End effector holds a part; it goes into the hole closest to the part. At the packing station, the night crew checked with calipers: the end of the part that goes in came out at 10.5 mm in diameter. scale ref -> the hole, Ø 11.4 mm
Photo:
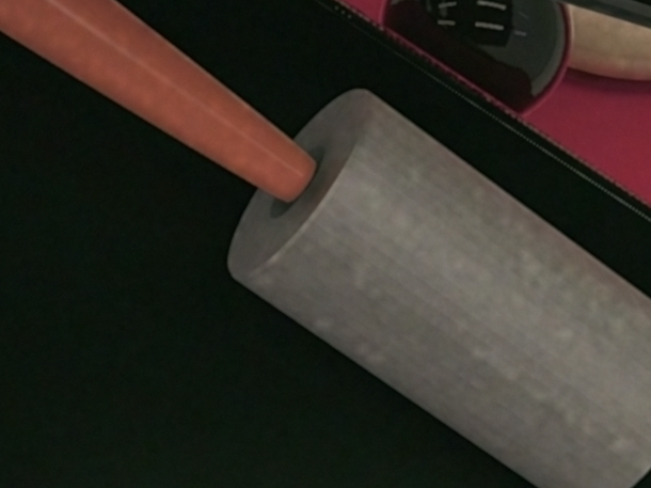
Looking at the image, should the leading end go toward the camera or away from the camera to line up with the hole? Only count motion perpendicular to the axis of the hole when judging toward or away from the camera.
away
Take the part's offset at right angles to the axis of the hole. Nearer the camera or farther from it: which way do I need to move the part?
Farther from it.
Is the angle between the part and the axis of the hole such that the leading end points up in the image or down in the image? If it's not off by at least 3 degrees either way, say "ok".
ok
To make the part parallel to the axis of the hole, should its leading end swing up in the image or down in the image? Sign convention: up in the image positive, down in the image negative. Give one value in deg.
-0.6
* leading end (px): (306,185)
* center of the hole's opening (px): (297,181)
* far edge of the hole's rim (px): (288,174)
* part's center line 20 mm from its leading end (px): (175,94)
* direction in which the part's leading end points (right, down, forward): [0.76, 0.54, 0.36]
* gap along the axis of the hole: 1.0 mm
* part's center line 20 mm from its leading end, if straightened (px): (176,93)
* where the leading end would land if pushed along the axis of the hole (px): (313,190)
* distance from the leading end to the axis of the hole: 8.4 mm
